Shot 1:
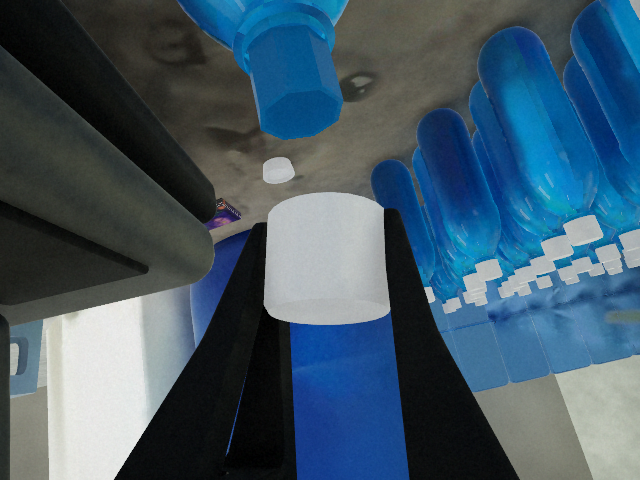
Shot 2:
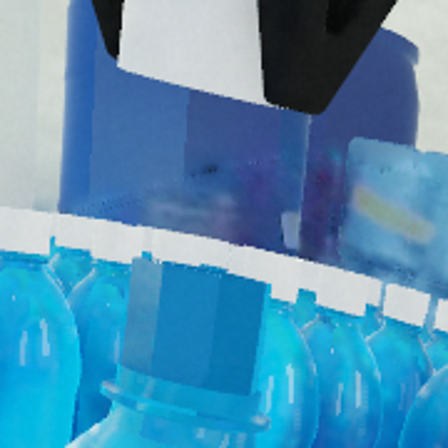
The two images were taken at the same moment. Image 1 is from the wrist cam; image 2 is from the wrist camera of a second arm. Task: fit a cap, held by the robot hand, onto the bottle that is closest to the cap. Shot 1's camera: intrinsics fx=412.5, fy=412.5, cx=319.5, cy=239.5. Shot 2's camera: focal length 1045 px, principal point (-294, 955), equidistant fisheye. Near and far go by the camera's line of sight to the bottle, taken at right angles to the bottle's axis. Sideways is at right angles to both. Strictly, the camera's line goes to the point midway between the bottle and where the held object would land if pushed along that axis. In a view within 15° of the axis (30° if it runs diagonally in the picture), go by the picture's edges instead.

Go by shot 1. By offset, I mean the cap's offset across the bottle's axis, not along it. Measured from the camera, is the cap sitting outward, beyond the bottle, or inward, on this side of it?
Inward
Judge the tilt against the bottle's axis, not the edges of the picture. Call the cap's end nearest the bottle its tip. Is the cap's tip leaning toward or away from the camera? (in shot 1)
It's leaning away from the camera.
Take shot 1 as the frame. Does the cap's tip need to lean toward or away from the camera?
It needs to lean toward the camera.
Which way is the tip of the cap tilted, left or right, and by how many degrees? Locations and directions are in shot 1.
Right, 11 degrees
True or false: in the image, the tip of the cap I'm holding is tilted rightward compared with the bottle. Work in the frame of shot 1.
True
